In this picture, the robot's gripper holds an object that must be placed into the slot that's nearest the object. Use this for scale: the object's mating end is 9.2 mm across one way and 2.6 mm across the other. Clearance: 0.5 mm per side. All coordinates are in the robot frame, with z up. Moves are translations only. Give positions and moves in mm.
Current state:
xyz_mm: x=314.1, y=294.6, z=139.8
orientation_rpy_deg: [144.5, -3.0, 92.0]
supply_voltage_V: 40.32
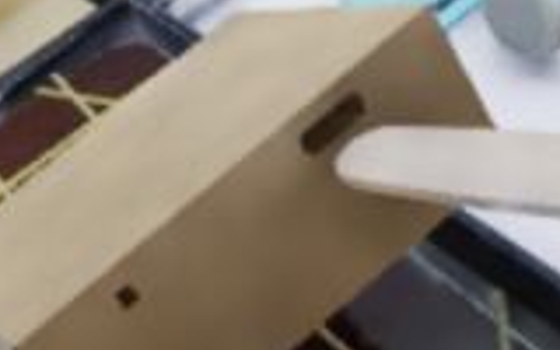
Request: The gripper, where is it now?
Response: x=314.1, y=294.6, z=139.8

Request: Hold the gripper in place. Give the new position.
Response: x=314.1, y=294.6, z=139.8

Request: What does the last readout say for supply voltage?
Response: 40.32 V
